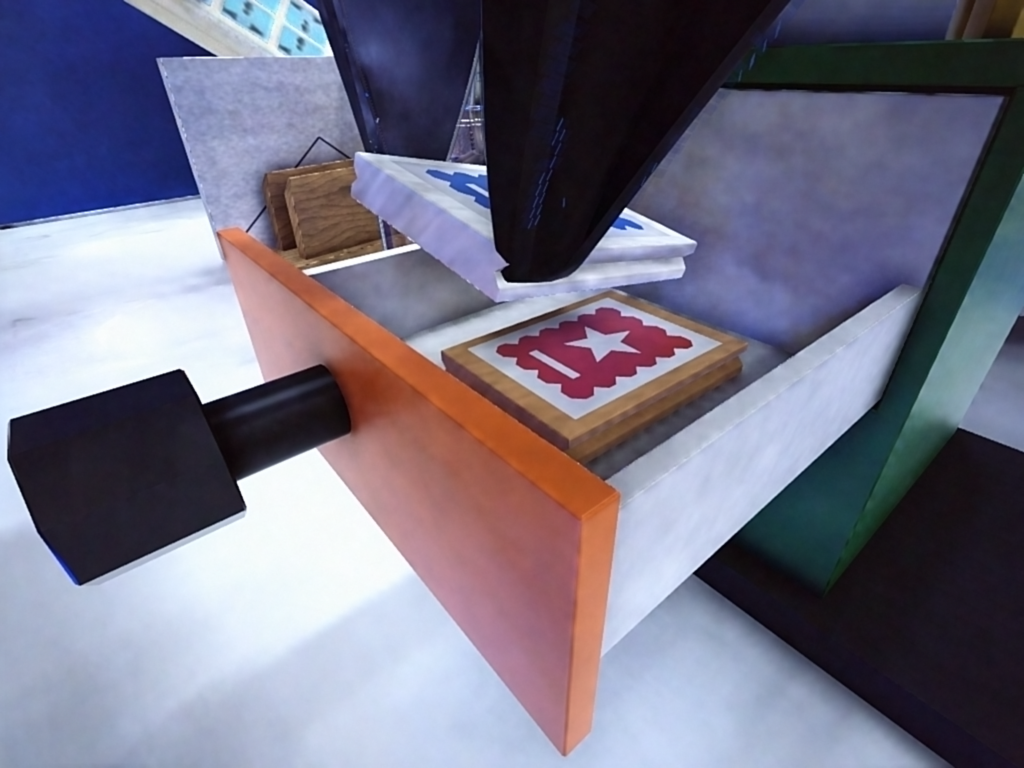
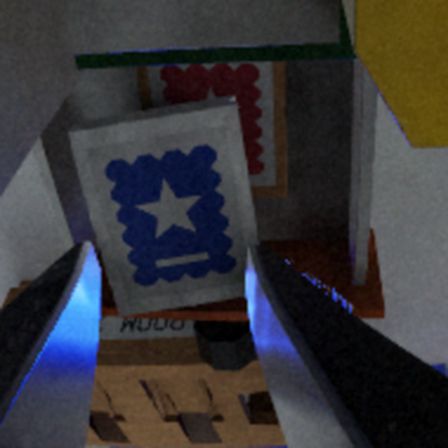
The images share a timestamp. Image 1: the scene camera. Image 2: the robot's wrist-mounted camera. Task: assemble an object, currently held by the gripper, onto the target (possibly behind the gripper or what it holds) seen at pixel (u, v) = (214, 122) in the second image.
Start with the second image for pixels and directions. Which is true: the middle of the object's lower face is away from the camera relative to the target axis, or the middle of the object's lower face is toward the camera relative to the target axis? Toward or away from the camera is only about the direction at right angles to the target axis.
Away
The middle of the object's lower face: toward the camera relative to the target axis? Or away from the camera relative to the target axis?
Away
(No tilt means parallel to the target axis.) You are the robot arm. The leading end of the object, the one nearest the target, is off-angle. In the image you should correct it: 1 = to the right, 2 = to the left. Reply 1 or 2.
1
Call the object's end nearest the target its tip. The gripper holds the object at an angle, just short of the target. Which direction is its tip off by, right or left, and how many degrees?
Left, 7 degrees
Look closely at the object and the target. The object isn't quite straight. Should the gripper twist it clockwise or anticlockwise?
clockwise
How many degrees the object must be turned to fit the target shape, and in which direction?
6° clockwise
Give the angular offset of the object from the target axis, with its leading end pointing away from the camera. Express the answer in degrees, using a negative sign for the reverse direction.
16
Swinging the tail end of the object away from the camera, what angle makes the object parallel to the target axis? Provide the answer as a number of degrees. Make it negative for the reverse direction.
16
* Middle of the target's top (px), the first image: (595, 346)
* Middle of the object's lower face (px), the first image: (528, 240)
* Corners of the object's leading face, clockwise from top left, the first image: (349, 196), (546, 205), (681, 278), (496, 303)
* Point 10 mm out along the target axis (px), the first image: (600, 290)
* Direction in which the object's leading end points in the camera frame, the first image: [-0.27, 0.81, 0.52]
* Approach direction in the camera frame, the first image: [0.02, 0.85, 0.53]
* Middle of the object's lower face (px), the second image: (172, 206)
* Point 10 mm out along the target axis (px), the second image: (209, 148)
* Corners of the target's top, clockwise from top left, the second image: (132, 34), (287, 32), (287, 199), (155, 196)
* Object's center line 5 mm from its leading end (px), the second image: (172, 217)
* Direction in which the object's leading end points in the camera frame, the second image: [-0.13, -0.30, 0.95]
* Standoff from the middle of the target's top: 18.0 mm
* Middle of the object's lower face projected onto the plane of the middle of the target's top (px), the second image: (186, 155)
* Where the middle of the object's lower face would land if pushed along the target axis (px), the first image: (528, 347)
